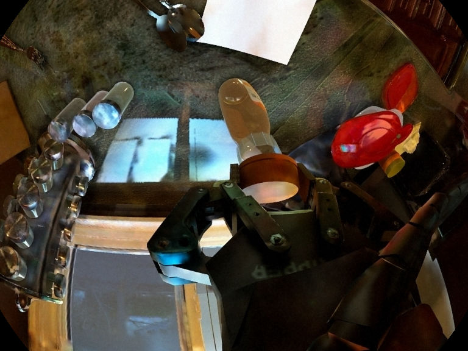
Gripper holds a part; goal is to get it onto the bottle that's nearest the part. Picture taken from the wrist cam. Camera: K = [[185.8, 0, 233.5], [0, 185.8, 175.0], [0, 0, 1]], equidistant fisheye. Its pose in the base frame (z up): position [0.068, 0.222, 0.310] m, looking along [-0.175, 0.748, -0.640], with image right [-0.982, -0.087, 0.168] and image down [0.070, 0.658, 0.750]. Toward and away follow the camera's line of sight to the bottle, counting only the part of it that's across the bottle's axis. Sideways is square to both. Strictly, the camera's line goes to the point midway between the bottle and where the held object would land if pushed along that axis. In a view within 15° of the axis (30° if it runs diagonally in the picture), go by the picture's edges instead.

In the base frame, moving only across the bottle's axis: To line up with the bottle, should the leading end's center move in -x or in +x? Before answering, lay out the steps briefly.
Move right ≈ -2.4 mm, along [-0.90, -0.44, 0.00]
Move away from the camera ≈ 20.1 mm, along [-0.44, 0.90, 0.00]
x: -2.4 × -0.9 + 20.1 × -0.44 = -6.7 mm
Final answer: -x
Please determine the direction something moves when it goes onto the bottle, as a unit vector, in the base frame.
[0.00, 0.00, -1.00]
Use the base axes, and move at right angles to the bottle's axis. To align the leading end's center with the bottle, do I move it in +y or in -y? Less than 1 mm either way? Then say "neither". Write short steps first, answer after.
Move right ≈ -2.4 mm, along [-0.90, -0.44, 0.00]
Move away from the camera ≈ 20.1 mm, along [-0.44, 0.90, 0.00]
y: -2.4 × -0.44 + 20.1 × 0.9 = 19.1 mm
Final answer: +y
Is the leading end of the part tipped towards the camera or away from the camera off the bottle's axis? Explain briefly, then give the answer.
Leading end at (266,169)
20 mm back along its center line: (269,189)
If it were straight, that would be at (273,186)
The difference has a component of 1.9 px away from the camera
At about 0.64 px/mm, that's 1.9 / 0.64 = 3.0 mm
Its tail end leans asin(3.0 / 20) = 9° that way, so its leading end points towards the camera
Final answer: Towards
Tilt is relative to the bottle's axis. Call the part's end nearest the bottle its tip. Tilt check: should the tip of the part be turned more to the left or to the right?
left
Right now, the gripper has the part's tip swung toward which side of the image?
Right
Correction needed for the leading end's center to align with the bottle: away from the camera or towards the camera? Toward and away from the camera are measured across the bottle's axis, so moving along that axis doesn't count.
Away
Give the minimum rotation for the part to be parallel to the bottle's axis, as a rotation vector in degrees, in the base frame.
[13, -8, 0]
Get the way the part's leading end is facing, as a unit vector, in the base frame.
[-0.14, -0.23, -0.96]
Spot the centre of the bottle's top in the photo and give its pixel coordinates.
(261,160)
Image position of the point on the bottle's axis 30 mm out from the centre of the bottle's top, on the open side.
(269,182)
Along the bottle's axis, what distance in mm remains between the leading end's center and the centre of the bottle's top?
29.9 mm
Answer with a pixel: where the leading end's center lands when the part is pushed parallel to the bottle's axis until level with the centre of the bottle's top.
(258,147)
